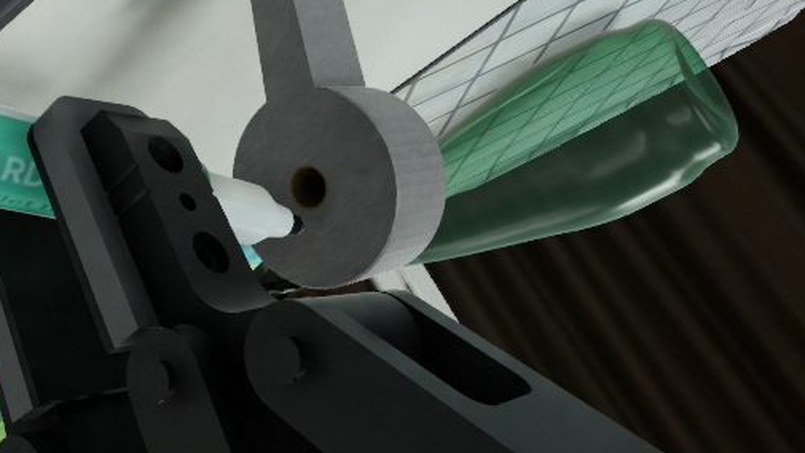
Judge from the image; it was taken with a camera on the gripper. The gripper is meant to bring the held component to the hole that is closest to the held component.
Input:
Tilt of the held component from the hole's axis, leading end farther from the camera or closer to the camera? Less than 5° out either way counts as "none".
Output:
none
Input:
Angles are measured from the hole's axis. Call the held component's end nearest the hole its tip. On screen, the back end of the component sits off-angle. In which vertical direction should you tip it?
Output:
Down
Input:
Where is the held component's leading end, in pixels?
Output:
(303, 226)
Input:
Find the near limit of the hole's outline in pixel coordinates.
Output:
(325, 184)
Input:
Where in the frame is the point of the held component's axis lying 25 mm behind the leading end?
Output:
(220, 207)
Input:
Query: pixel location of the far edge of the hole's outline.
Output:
(292, 190)
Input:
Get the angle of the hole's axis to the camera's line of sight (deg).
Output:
35
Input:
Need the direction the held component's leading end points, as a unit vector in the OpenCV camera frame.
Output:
[0.69, 0.25, 0.68]
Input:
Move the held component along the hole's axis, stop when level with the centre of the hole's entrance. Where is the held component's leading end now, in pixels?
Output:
(312, 225)
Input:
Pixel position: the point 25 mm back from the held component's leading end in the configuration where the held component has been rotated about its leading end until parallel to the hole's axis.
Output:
(225, 242)
